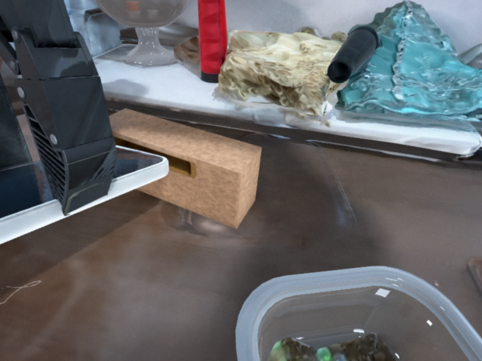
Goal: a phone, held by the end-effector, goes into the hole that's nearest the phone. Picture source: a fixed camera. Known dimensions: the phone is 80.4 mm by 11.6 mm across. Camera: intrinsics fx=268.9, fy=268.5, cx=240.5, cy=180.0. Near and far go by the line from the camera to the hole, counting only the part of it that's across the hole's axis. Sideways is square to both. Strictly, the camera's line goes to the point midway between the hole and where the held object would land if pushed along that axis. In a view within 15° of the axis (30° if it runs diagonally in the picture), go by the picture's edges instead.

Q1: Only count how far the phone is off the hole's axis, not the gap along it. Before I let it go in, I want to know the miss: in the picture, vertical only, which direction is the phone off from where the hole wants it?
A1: Up
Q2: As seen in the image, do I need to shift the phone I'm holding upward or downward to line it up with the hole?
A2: downward
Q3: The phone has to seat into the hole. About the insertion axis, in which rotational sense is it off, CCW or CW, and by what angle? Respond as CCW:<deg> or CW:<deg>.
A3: CCW:9.4
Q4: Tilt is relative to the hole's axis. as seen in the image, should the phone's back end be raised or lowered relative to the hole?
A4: it should be lowered.
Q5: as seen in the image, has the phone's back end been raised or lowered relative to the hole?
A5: it's been raised.
